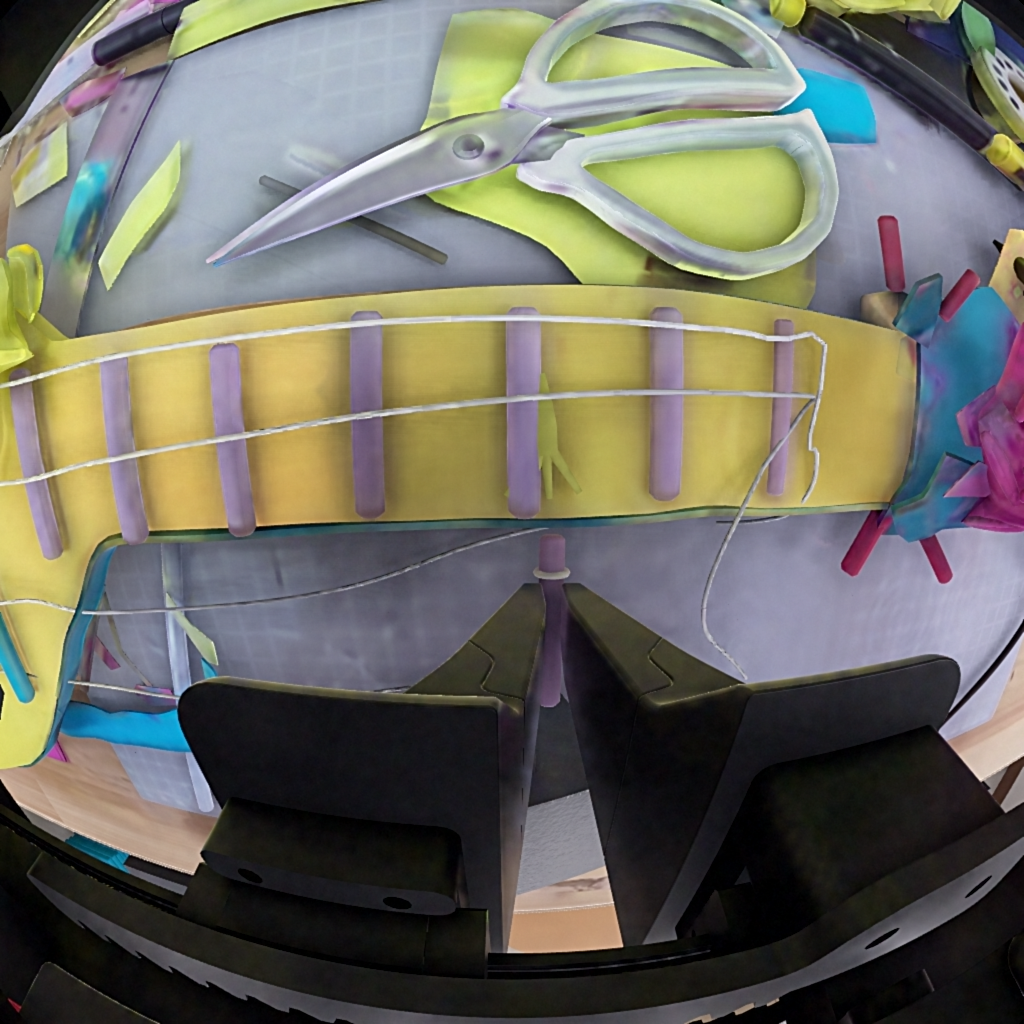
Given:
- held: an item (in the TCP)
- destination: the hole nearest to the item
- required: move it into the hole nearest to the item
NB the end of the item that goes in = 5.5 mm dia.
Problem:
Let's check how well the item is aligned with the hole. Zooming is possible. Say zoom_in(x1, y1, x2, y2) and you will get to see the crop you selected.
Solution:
zoom_in(440, 560, 670, 790)
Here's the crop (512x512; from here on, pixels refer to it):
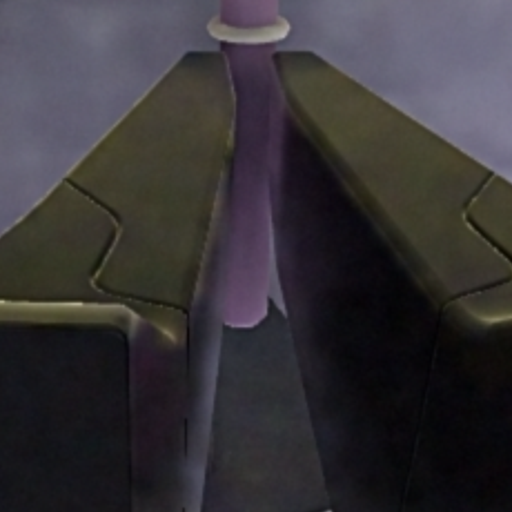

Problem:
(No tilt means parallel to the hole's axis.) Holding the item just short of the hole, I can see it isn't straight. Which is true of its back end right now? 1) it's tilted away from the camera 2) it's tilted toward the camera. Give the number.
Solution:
1

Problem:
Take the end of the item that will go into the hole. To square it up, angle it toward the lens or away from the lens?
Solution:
Away from the lens

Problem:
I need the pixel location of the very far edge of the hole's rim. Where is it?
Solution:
[194, 426]

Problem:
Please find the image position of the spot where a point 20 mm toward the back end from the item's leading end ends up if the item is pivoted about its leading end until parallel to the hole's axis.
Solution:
[248, 154]

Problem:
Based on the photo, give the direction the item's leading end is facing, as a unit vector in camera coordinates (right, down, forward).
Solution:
[0.00, 0.99, 0.13]

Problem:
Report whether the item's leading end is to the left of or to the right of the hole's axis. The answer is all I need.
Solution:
Right

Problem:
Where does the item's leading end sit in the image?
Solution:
[240, 318]

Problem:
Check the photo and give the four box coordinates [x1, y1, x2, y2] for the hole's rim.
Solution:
[155, 427, 230, 477]

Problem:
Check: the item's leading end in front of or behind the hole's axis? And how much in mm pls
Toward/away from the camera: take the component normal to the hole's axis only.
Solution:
2.5 mm behind

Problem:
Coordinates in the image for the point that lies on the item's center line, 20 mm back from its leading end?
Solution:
[245, 143]

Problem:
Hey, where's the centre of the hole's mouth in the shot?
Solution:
[192, 451]

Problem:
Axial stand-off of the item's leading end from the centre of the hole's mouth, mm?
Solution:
17.8 mm

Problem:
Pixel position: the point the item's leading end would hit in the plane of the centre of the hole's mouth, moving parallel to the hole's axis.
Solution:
[233, 438]

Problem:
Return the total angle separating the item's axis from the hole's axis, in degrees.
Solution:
8
